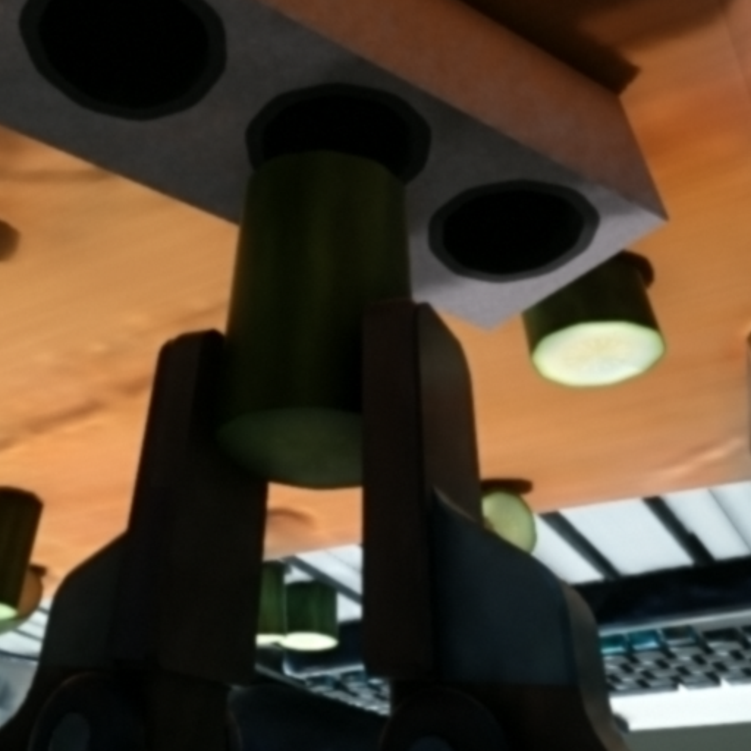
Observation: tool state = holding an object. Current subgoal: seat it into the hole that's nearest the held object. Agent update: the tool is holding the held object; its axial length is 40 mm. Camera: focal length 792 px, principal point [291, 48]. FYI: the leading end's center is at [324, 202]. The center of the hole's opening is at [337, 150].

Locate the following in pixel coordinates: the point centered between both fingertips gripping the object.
[316, 342]

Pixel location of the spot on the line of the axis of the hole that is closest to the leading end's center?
[339, 210]

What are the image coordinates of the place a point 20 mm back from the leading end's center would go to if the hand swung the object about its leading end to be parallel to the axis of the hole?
[325, 309]

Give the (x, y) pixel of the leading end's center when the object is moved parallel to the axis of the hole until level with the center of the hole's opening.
[324, 141]

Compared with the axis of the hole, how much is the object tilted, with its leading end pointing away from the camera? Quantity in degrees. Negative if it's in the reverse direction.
-2

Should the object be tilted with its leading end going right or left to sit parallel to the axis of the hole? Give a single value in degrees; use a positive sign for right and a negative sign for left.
-2

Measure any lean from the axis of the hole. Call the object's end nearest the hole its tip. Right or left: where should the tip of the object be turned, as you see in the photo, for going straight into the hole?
left

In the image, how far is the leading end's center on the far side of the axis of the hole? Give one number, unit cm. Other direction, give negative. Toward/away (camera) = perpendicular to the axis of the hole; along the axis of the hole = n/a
-0.22

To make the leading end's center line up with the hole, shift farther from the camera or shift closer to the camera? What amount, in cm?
0.22 cm farther
